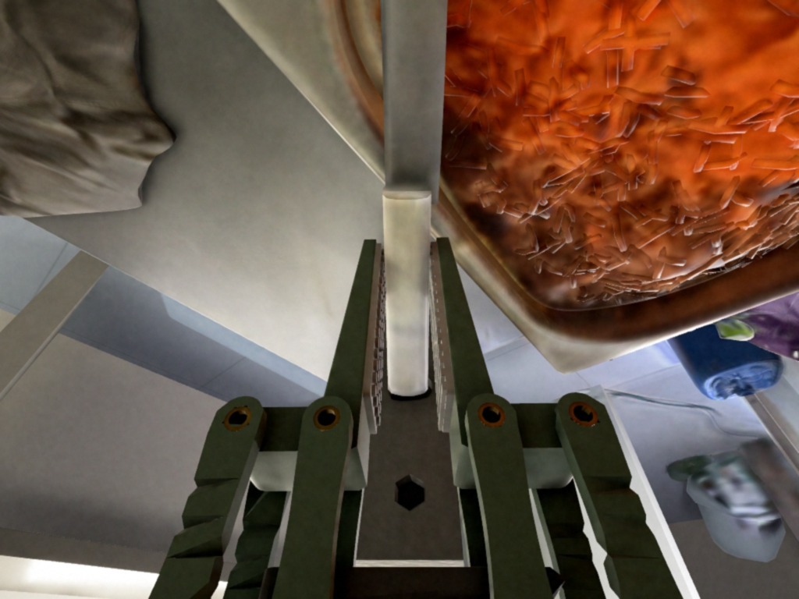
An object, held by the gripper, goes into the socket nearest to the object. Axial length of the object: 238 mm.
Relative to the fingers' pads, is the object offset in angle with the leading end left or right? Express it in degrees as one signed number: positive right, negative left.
-0.6
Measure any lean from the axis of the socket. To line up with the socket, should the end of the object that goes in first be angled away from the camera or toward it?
away
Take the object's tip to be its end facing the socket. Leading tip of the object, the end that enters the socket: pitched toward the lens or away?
Toward the lens
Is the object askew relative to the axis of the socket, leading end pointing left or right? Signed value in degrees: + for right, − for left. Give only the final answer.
-7.3
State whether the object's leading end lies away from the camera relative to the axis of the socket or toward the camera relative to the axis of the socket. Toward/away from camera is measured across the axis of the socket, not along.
Toward
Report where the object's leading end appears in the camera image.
(407, 390)
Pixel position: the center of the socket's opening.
(409, 387)
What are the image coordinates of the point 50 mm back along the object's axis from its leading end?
(407, 329)
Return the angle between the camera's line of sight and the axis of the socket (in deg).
31.0 degrees
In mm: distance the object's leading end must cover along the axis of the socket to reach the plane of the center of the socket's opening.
10.7 mm
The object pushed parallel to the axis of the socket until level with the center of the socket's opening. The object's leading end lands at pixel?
(410, 400)
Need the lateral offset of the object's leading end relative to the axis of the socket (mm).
8.0 mm
